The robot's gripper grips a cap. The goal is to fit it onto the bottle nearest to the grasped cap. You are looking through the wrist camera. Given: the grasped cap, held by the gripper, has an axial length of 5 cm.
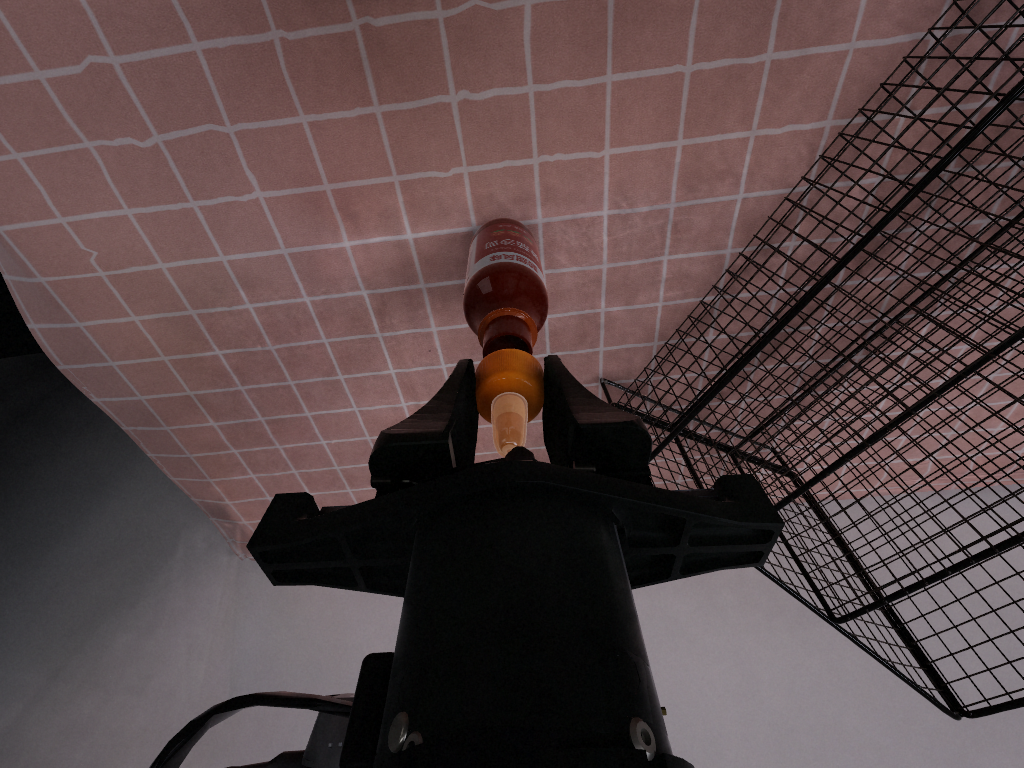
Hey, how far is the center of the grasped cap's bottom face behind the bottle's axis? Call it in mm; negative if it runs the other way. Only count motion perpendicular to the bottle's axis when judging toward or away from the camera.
3
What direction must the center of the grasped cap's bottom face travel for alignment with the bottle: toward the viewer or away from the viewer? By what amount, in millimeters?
Toward, 3 mm
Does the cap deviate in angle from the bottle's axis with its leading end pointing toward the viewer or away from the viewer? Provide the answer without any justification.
Away
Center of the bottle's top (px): (507, 354)
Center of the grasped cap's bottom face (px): (509, 377)
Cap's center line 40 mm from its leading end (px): (511, 435)
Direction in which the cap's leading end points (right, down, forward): [-0.03, -0.57, 0.82]
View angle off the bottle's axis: 33.5°
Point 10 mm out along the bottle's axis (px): (508, 365)
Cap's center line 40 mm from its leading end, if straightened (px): (511, 439)
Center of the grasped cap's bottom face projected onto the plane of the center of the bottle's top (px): (508, 358)
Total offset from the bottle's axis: 3 mm
